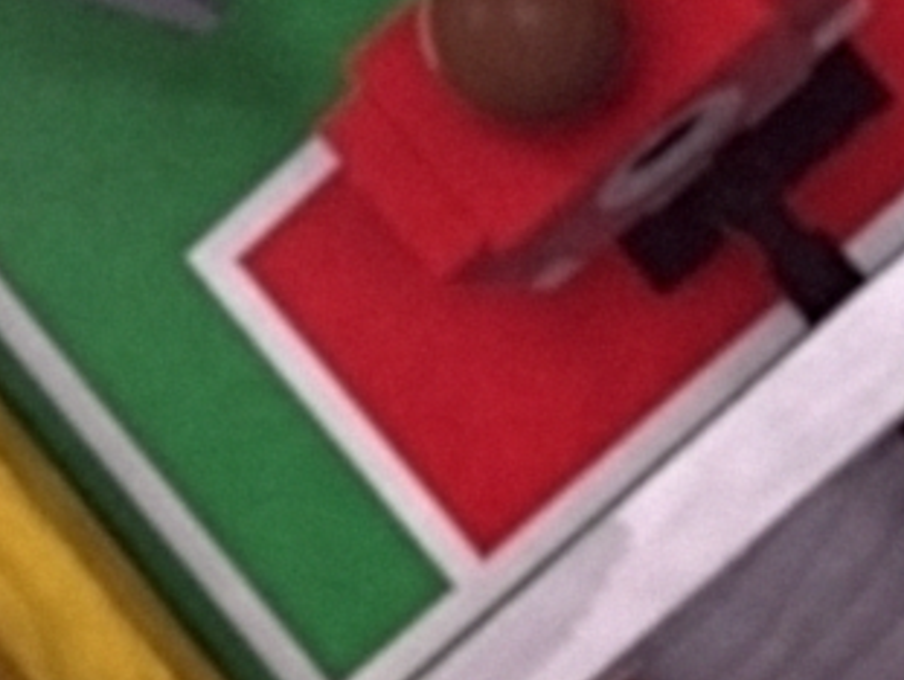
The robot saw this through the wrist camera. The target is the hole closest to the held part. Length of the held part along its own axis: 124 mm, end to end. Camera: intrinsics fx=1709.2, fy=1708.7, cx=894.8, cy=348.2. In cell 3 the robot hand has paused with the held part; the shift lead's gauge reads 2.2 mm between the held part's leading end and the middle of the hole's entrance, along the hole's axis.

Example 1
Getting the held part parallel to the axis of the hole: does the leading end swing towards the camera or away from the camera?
Towards
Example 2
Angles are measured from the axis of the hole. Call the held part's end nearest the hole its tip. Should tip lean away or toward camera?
toward
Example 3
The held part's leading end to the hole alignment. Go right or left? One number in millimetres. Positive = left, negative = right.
1.8
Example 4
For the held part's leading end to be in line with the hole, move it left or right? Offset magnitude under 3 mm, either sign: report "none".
none
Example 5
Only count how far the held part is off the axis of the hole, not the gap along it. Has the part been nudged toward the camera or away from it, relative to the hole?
Away from it
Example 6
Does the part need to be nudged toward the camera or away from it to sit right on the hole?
Toward it
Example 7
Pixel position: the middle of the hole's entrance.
(669, 148)
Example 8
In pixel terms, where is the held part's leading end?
(716, 162)
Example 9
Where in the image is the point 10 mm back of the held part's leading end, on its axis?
(812, 273)
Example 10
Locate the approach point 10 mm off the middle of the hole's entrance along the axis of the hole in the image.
(768, 263)
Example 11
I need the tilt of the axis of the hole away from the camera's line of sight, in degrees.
77.0 degrees
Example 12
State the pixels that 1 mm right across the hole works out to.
15.2
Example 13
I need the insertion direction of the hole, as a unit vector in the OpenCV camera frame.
[-0.65, -0.76, 0.05]
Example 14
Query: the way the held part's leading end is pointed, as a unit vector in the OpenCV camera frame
[-0.65, -0.75, 0.13]
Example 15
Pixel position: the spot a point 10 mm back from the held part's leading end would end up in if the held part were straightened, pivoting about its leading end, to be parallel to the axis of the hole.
(813, 274)
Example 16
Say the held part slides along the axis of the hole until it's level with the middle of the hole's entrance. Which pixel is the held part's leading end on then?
(695, 137)
